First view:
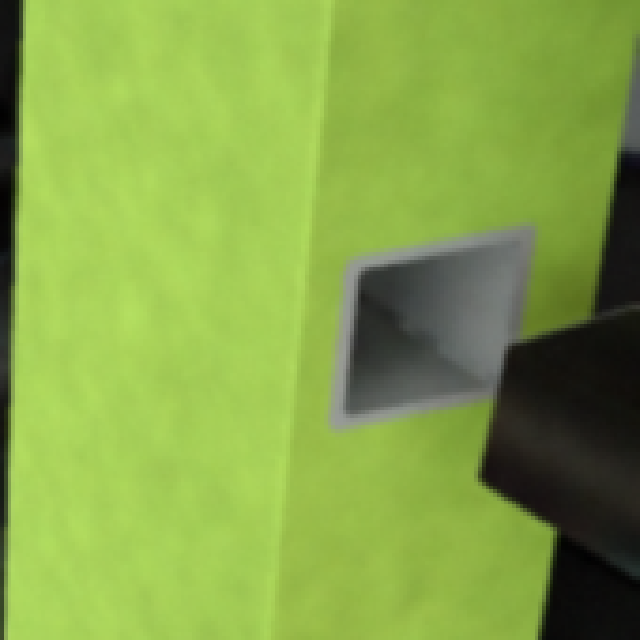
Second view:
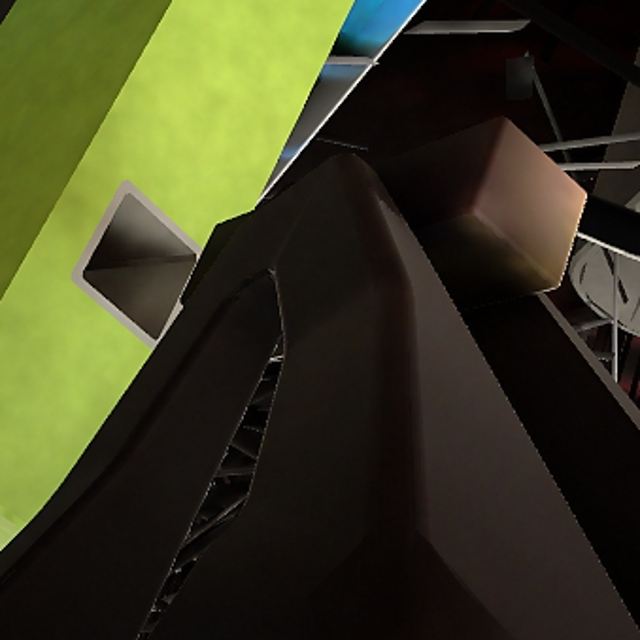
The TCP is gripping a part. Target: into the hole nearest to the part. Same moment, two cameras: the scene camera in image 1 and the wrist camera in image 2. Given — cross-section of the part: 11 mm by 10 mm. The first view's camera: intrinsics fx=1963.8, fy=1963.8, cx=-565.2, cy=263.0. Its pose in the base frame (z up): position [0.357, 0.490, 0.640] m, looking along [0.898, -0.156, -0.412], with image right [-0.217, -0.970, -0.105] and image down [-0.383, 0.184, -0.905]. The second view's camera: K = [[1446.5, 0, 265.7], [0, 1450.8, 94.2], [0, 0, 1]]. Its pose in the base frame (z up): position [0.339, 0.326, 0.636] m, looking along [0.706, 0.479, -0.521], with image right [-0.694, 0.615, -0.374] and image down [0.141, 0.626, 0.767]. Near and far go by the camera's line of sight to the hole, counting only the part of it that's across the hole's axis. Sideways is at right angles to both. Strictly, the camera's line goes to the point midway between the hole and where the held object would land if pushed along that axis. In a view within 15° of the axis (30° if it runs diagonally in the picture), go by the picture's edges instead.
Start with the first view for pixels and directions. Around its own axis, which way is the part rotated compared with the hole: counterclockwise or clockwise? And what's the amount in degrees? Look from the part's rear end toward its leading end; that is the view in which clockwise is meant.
clockwise, 1°

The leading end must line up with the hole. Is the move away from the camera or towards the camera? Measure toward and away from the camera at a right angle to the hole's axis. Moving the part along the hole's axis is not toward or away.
away

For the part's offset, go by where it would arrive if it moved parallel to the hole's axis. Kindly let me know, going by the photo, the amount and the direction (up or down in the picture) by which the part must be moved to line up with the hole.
Down, 0.6 mm

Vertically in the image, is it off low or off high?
High

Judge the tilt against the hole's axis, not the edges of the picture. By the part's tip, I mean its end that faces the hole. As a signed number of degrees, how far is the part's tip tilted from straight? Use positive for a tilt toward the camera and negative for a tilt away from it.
+10°

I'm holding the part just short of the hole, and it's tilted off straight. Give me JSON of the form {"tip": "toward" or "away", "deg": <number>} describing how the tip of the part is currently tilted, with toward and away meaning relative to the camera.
{"tip": "toward", "deg": 10}
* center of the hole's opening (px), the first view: (431, 328)
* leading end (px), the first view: (554, 392)
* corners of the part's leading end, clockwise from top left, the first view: (502, 341), (638, 300), (603, 440), (470, 484)
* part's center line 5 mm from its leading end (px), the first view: (626, 431)
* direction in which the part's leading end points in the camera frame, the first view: [-0.38, -0.40, 0.83]
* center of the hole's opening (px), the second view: (142, 266)
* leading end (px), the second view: (234, 293)
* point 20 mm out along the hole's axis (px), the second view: (271, 254)
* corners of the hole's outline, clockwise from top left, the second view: (127, 190), (199, 256), (156, 342), (80, 276)
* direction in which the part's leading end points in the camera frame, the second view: [-0.61, 0.29, 0.74]
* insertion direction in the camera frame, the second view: [-0.69, 0.14, 0.71]
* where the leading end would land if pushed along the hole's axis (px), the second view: (146, 299)
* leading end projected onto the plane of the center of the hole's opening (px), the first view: (403, 301)

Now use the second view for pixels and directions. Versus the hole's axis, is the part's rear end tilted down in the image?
no
